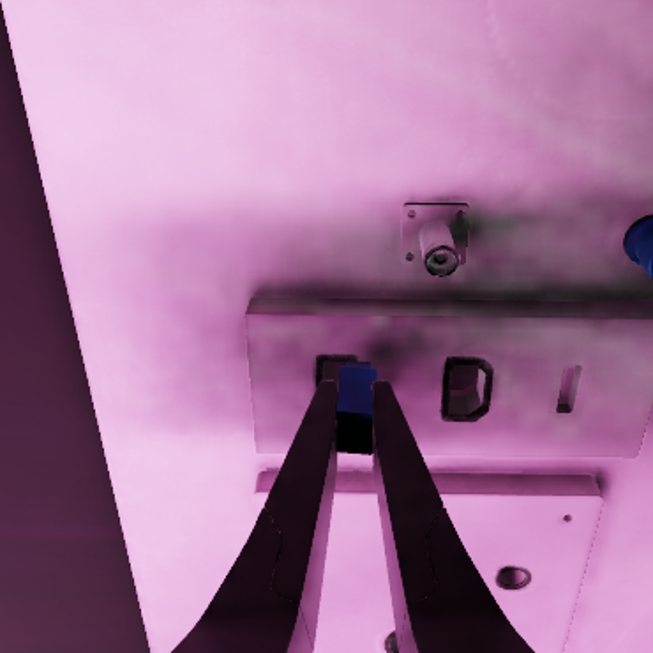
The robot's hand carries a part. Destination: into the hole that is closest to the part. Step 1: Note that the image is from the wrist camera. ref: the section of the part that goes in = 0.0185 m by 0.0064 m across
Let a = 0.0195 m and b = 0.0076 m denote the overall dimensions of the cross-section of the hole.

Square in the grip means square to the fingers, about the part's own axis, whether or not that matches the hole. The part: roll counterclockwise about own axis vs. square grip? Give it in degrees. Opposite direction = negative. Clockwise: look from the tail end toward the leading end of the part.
-5.2

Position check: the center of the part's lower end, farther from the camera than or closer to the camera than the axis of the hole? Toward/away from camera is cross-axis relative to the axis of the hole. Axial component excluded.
closer

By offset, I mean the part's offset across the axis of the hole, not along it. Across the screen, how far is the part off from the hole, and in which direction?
5.5 mm to the right

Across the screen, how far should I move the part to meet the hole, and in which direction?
5.5 mm to the left

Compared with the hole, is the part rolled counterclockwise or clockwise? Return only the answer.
clockwise

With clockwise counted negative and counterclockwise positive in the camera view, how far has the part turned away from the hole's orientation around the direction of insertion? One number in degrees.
-3.8°

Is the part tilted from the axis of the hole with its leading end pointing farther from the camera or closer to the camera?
farther

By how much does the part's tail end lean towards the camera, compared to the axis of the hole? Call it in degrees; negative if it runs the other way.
20.1
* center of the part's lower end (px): [356, 394]
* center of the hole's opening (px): [336, 389]
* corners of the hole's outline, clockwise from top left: [322, 360], [350, 361], [349, 415], [323, 415]
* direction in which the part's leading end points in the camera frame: [0.02, -0.10, 0.99]
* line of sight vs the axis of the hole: 38.8°
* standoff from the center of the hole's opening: 6.8 mm
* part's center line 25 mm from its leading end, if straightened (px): [355, 463]
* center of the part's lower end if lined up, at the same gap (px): [335, 404]
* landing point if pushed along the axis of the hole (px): [356, 378]
